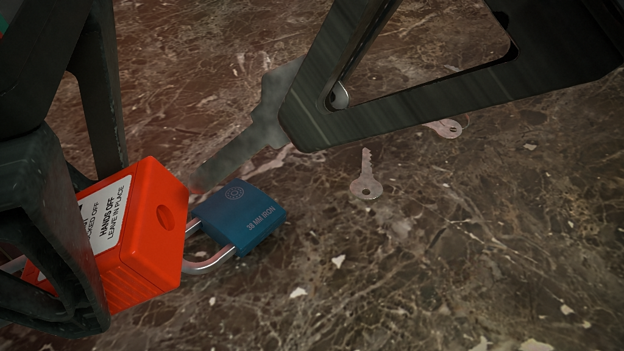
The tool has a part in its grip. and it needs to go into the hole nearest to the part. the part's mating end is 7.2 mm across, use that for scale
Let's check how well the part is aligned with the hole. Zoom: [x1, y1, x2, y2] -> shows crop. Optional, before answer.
[90, 70, 270, 250]
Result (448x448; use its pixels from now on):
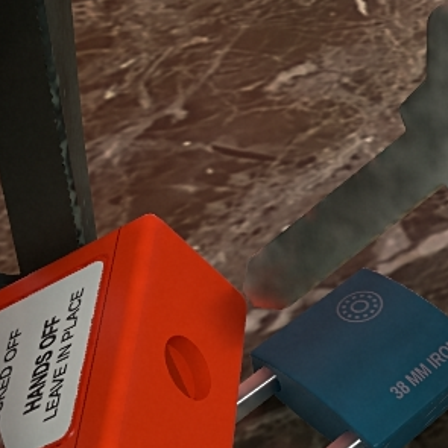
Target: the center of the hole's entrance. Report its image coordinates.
[188, 367]
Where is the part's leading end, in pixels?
[252, 296]
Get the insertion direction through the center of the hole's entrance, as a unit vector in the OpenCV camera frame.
[-0.87, 0.40, 0.30]
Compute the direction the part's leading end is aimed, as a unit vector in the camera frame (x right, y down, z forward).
[-0.75, 0.56, 0.35]
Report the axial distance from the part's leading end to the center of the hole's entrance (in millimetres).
9.8
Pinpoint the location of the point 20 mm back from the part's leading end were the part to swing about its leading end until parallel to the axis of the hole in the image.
[392, 228]
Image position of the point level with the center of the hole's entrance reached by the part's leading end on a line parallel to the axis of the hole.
[186, 328]
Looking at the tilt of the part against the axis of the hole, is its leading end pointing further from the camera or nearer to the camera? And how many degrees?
3° further
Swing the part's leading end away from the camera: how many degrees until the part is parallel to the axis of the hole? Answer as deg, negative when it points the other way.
-3
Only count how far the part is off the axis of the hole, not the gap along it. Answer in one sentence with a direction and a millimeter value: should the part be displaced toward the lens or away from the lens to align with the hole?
It should be displaced 3.6 mm toward the lens.
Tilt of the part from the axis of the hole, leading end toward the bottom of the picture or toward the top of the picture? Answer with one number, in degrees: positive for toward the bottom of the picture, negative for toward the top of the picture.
11
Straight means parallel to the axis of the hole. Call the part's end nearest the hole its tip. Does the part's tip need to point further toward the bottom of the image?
No
